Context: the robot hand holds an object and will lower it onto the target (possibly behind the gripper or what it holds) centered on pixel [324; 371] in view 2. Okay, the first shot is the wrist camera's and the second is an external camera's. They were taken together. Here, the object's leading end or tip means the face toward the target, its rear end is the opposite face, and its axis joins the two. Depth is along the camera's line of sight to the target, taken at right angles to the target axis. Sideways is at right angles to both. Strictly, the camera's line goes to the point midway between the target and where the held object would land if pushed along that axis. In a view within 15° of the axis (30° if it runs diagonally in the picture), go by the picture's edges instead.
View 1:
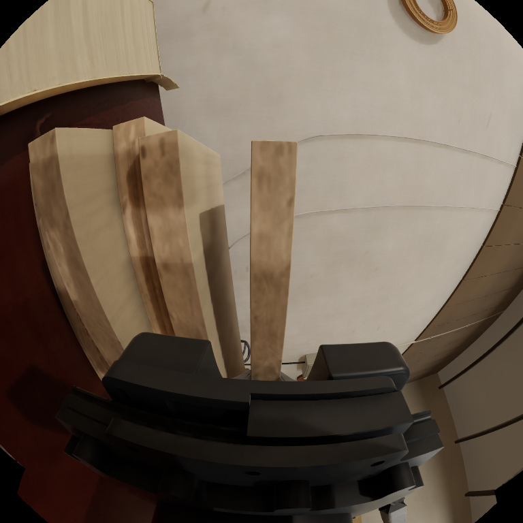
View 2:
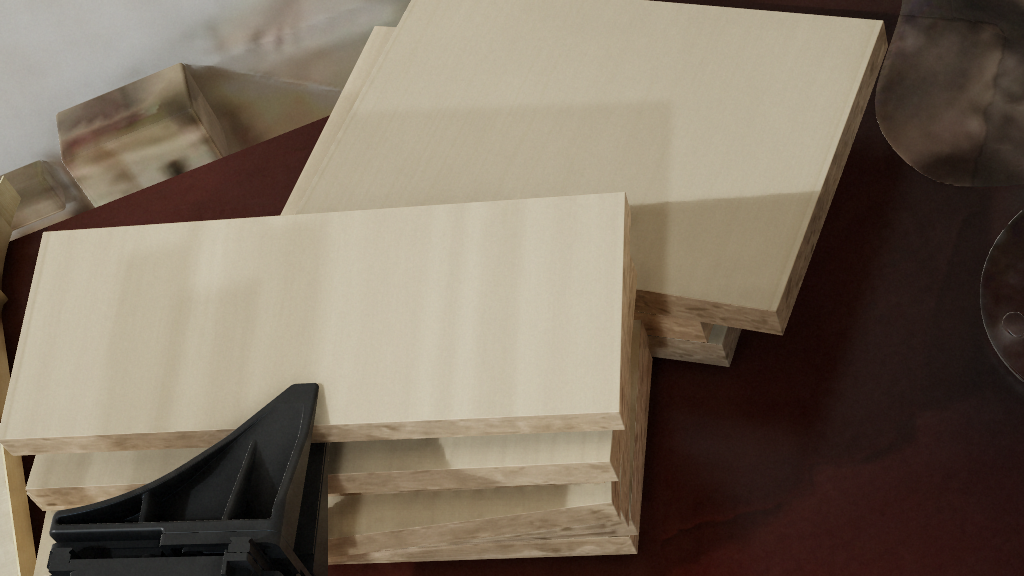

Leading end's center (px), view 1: (257, 340)
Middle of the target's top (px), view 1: (231, 342)
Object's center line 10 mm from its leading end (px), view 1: (269, 341)
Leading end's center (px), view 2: (321, 334)
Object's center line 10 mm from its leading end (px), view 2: (315, 322)
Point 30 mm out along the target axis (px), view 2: (300, 334)
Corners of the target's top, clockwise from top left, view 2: (83, 296), (630, 251), (610, 462), (23, 490)
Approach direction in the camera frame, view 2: [0.27, 0.59, 0.76]
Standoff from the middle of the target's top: 19.9 mm
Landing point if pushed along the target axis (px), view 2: (337, 358)
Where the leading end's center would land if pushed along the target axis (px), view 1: (233, 341)
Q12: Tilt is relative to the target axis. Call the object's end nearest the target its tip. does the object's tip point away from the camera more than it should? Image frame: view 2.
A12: yes
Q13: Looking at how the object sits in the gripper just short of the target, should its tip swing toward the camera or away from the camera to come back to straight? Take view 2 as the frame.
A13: Its tip should swing 7.1° toward the camera.
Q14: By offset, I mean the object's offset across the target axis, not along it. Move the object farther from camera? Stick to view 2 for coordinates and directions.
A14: No
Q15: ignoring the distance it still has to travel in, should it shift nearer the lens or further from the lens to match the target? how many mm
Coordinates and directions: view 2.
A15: nearer the lens, 2.6 mm
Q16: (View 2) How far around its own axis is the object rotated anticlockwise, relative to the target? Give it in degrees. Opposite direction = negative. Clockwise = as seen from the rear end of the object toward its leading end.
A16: 2.1
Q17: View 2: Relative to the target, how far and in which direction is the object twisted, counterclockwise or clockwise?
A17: It's twisted 2.1° counterclockwise.
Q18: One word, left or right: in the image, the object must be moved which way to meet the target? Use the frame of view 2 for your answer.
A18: left
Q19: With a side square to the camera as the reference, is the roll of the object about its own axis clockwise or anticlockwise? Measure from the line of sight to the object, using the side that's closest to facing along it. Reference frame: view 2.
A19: Clockwise
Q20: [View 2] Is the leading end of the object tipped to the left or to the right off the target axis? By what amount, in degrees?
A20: 0.9 degrees left
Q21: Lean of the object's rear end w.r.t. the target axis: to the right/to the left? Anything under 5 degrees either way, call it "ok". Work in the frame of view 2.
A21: ok
